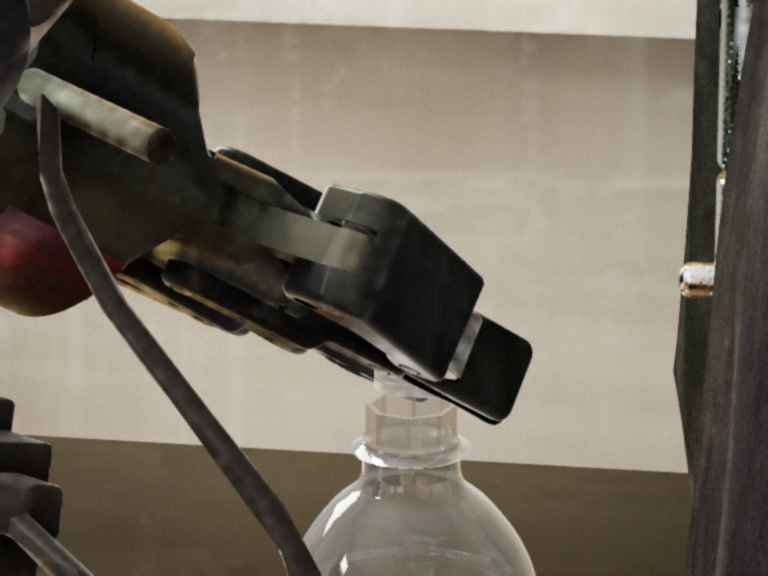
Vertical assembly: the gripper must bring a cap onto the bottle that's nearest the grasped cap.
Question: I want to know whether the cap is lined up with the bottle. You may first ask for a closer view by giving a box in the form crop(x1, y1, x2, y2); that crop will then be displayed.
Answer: crop(340, 300, 570, 530)
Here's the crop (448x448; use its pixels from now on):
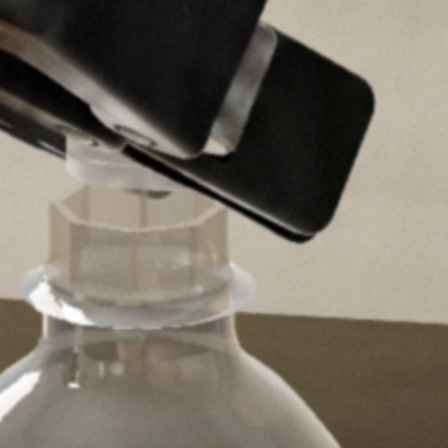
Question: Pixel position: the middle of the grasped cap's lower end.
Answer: (175, 167)
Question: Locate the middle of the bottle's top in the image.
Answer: (138, 202)
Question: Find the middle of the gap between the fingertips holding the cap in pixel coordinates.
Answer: (260, 146)
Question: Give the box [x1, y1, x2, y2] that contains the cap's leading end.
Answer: [66, 145, 284, 190]
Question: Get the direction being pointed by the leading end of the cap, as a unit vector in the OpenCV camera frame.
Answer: [0.02, 0.98, 0.17]
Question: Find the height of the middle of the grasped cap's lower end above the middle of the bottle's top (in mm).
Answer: 4.9 mm
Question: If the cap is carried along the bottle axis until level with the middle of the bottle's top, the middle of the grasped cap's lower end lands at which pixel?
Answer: (175, 202)
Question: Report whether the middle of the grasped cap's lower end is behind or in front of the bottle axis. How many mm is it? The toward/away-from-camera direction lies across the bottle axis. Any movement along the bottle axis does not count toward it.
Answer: In front, 0.1 mm
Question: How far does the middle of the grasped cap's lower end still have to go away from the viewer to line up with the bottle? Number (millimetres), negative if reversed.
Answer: 0.1
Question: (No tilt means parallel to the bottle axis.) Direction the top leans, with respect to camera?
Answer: Away from the camera.
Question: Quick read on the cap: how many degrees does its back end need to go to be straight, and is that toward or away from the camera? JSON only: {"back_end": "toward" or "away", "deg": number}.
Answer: {"back_end": "toward", "deg": 6.7}
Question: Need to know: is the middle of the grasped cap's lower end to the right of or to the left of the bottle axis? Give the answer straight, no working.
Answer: Right
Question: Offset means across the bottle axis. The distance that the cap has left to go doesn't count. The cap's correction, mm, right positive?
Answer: -4.9 mm
